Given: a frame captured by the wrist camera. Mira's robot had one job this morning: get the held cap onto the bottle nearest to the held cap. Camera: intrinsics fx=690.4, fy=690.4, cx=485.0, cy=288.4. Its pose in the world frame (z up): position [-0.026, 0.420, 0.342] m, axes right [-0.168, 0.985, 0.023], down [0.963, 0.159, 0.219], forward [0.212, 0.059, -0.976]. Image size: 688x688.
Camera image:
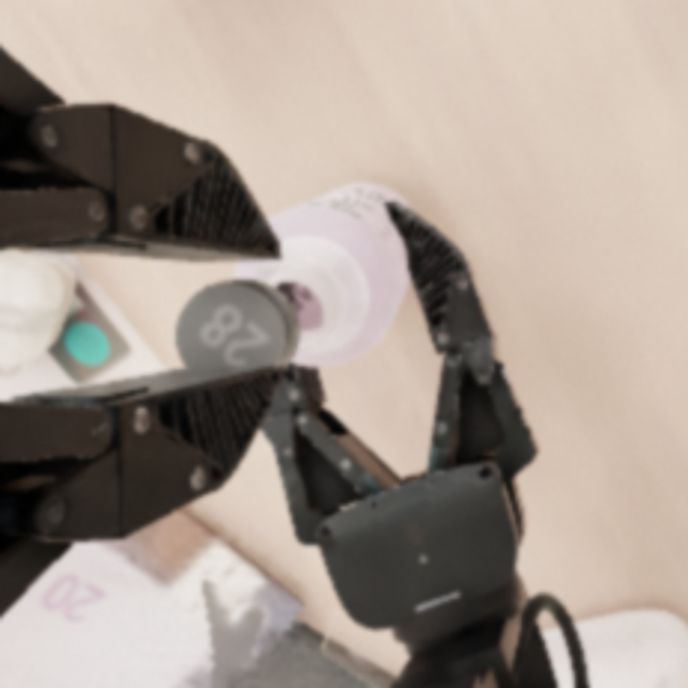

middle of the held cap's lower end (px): [246, 332]
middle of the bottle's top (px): [290, 314]
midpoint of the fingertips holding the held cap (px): [242, 333]
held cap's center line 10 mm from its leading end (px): [238, 334]
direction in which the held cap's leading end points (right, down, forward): [-0.10, 0.02, 0.99]
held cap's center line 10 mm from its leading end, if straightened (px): [235, 342]
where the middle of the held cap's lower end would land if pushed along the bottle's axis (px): [270, 311]
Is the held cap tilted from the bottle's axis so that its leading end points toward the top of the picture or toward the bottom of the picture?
down
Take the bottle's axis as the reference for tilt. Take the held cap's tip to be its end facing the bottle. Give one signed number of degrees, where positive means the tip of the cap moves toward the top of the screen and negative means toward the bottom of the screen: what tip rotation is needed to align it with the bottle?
13.5
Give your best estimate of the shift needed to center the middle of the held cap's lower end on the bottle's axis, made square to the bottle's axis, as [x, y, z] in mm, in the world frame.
[-0.1, 6.7, 0.0]
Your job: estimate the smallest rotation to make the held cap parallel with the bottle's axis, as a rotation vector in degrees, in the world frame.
[2, 14, 0]
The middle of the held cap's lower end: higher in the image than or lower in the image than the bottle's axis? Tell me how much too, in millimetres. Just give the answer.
higher, 1.0 mm
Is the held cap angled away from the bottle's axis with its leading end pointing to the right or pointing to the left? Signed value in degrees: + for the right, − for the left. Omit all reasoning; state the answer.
-4.6
